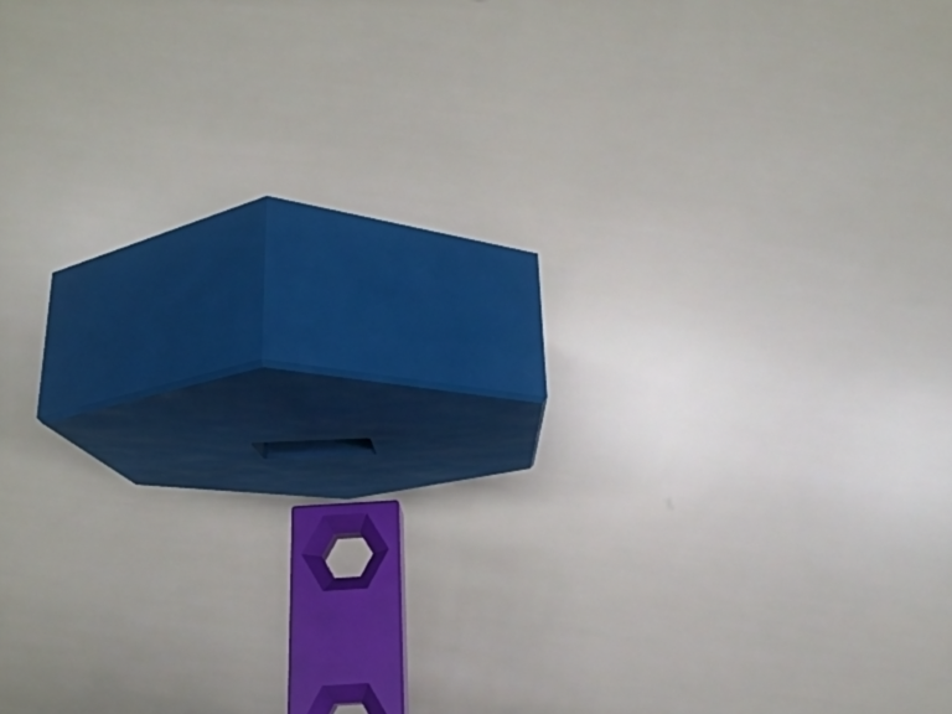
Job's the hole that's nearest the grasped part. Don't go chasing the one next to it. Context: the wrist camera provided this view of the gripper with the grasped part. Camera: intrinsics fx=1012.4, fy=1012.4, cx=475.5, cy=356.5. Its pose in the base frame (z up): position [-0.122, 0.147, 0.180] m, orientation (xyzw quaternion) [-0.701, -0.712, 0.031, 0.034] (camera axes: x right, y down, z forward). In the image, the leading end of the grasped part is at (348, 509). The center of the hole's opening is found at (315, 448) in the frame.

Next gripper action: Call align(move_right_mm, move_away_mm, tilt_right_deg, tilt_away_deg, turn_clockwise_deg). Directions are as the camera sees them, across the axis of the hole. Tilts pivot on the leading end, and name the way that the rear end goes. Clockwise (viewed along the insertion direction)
align(-3.9, 6.5, 0, 4, 1)
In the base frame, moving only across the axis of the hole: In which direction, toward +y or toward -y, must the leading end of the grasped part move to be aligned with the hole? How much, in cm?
0.47 cm -y
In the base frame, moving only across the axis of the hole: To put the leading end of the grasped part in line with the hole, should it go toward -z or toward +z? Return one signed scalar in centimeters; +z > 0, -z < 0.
-0.57
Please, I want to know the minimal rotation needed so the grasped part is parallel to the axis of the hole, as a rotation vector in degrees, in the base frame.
[0, 4, -1]
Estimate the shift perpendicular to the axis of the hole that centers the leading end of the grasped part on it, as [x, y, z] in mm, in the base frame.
[1.7, -4.7, -5.7]
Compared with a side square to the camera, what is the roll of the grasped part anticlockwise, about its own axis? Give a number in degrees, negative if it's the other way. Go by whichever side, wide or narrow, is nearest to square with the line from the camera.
+7.9
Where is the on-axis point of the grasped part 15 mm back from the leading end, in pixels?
(349, 645)
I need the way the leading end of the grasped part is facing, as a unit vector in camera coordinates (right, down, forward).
[-0.05, -0.91, 0.40]
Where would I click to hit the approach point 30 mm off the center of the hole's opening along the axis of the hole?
(312, 709)
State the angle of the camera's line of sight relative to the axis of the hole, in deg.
75.7
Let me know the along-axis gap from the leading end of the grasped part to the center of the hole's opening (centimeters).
0.88
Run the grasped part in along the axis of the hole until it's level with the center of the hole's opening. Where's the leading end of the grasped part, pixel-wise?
(348, 434)
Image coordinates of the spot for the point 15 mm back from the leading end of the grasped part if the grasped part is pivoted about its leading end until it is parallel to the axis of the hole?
(348, 646)
